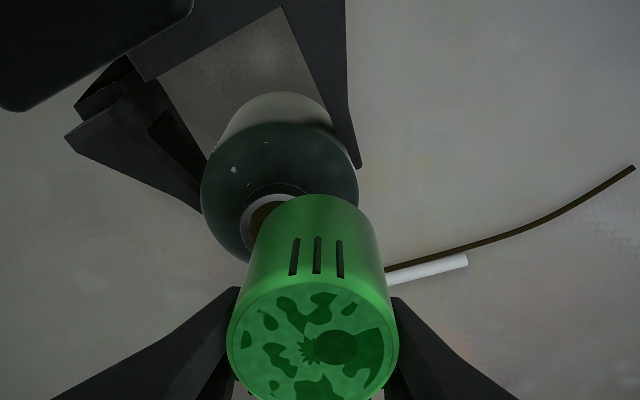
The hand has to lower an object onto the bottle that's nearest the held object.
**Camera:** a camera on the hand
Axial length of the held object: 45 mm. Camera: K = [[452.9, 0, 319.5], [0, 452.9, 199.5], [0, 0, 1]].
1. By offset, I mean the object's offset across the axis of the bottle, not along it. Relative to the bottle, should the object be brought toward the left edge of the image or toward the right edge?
It should be brought toward the left edge.
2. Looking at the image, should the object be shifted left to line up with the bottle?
Yes
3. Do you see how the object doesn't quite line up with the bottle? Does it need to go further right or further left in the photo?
It needs to go further left.
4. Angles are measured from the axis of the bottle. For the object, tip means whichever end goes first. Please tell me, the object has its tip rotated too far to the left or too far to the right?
Too far to the right.
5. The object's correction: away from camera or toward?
Toward the camera.
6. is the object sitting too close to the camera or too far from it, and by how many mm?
too far from the camera, 0.8 mm
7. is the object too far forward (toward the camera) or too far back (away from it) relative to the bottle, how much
too far back, 0.8 mm
